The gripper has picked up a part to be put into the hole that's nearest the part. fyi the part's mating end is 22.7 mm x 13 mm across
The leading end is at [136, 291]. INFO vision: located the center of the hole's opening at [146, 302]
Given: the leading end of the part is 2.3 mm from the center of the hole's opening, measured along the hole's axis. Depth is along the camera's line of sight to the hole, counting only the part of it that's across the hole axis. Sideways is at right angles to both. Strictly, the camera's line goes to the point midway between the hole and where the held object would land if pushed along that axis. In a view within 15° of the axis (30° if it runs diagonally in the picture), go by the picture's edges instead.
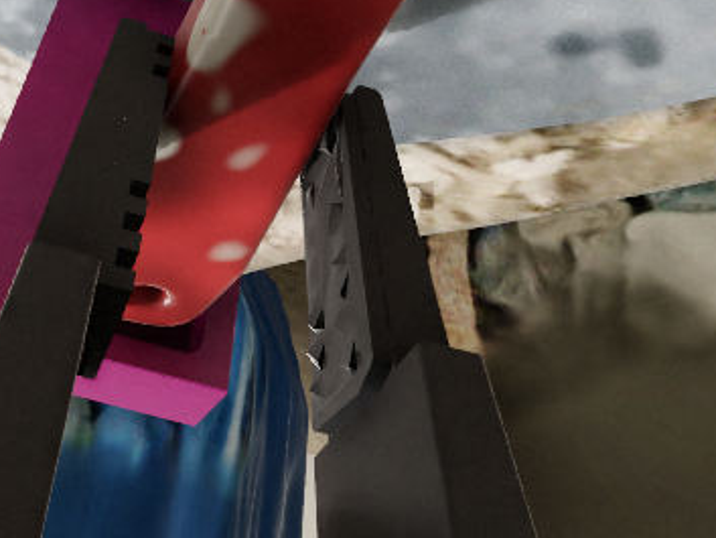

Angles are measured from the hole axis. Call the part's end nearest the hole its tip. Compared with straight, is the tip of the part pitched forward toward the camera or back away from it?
The tip is pitched forward toward the camera.
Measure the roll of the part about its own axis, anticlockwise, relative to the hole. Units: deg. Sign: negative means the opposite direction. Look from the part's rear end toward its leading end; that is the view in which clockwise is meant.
3
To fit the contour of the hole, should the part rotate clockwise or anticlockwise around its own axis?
Clockwise
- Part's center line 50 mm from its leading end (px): [216, 141]
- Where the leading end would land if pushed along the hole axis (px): [134, 295]
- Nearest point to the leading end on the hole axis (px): [148, 298]
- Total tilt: 3°
